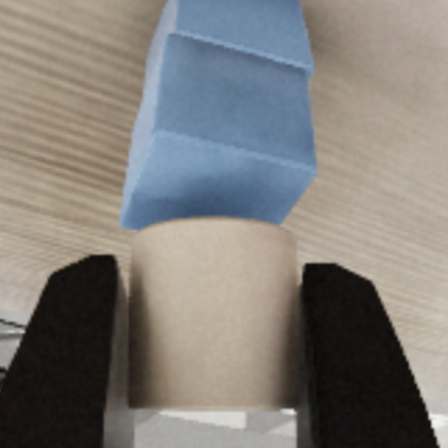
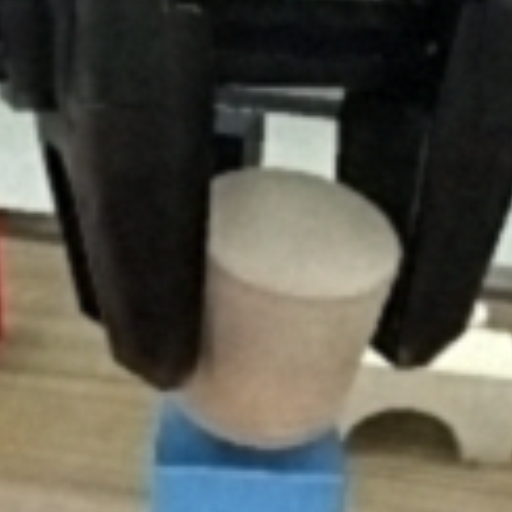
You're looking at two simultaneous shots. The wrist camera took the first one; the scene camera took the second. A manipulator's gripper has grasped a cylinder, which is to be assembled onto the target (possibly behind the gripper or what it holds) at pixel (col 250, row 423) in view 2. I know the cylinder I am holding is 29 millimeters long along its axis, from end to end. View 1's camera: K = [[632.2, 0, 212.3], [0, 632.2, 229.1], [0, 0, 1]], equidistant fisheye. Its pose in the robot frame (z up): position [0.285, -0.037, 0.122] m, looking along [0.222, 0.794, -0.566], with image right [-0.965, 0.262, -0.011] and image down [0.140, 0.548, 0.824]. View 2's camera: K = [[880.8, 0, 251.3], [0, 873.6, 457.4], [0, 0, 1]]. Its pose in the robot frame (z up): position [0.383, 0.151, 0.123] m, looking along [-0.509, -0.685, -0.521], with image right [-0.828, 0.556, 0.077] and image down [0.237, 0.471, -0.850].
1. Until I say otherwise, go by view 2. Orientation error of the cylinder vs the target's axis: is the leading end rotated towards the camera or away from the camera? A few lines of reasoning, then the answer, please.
If it were straight, the cylinder would be seen about 64° from end-on
It's seen about 47° from end-on
Its rear end leans 64 - 47 = 17° towards the camera, so its leading end points away from the camera
=> Away
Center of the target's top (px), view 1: x=212, y=204
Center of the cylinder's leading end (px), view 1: x=214, y=239
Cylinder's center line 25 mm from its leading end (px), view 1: x=214, y=384
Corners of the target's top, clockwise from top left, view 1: x=153, y=135, x=321, y=174, x=259, y=258, x=117, y=230
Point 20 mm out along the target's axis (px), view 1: x=211, y=302
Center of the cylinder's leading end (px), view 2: x=255, y=381
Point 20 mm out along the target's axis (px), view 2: x=260, y=307
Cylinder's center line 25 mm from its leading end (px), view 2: x=290, y=252
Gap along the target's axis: 7.6 mm
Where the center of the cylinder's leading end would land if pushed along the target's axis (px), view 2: x=252, y=423
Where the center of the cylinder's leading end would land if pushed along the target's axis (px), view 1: x=214, y=204
